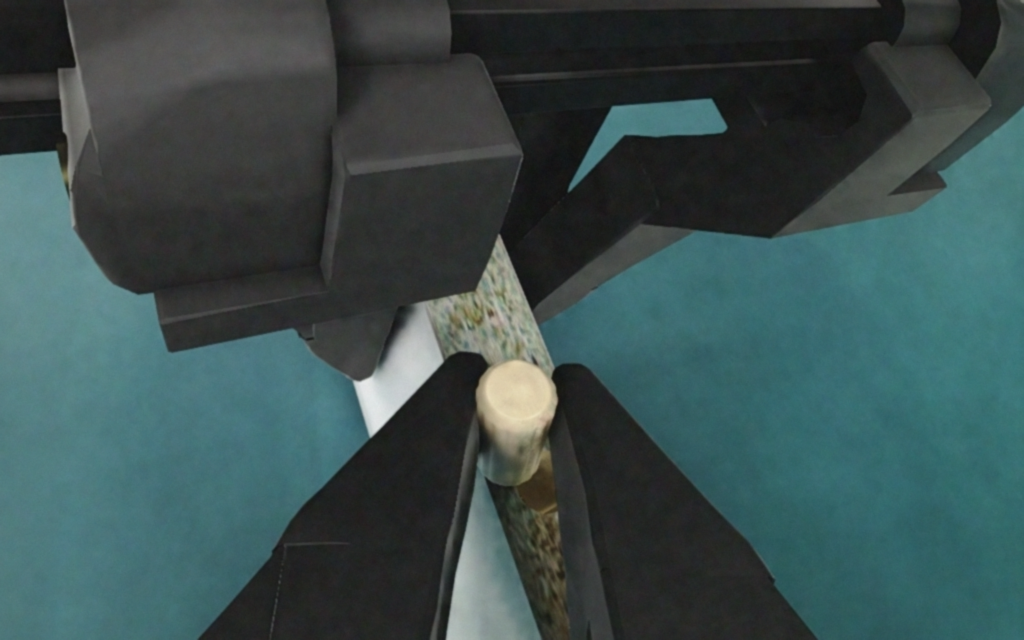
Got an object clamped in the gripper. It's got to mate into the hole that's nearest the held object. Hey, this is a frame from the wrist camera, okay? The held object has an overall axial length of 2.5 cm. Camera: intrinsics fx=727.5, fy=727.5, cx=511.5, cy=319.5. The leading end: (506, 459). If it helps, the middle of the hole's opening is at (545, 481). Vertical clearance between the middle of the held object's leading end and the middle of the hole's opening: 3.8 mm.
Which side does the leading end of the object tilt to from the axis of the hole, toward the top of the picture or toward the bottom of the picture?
up
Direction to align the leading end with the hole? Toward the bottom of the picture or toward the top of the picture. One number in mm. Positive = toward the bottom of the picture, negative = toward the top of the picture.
1.2
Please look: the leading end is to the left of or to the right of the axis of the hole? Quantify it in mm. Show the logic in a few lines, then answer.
Leading end at (506, 459), hole at (545, 481)
Gap along the axis ≈ 3.8 mm
Pushed straight in, it lands at (497, 467)
Its miss has a component of 48.0 px to the left
Scale that way ≈ 7.29 px/mm
Offset = 48.0 / 7.29 = 6.6 mm
So: left, 6.6 mm
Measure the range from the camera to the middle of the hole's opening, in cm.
9.8 cm
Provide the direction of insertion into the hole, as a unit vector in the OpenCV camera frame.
[-0.31, 0.45, 0.84]
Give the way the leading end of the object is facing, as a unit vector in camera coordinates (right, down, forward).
[-0.05, 0.44, 0.89]
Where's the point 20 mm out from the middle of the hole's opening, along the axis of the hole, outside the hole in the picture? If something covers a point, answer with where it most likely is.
(610, 432)
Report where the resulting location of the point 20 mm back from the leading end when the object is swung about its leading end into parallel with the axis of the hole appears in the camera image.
(566, 402)
